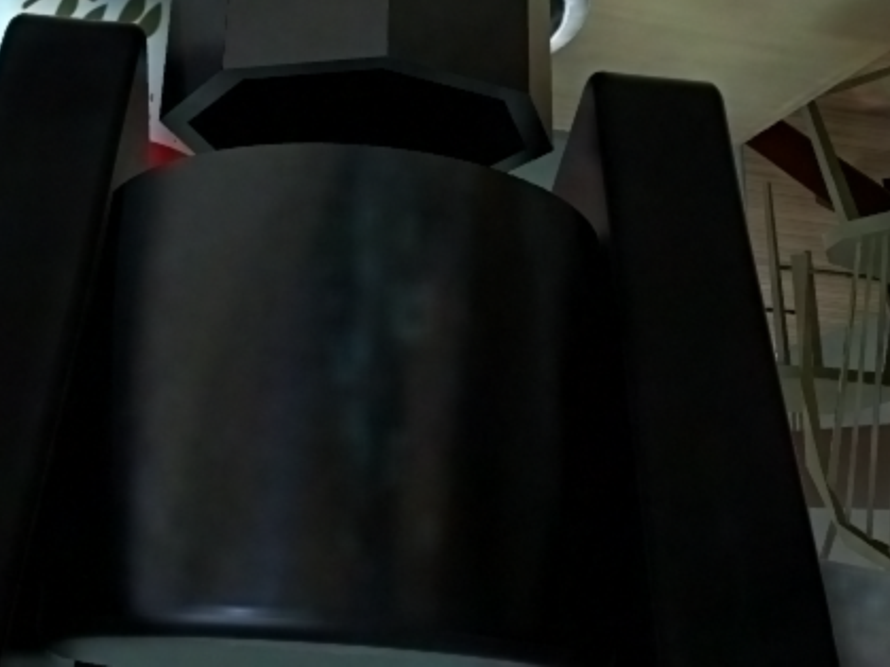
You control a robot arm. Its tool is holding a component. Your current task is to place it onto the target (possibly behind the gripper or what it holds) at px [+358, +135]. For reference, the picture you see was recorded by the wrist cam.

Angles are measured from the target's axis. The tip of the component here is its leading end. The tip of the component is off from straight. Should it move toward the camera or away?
toward

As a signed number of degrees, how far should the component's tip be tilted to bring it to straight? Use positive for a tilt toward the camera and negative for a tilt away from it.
+4°
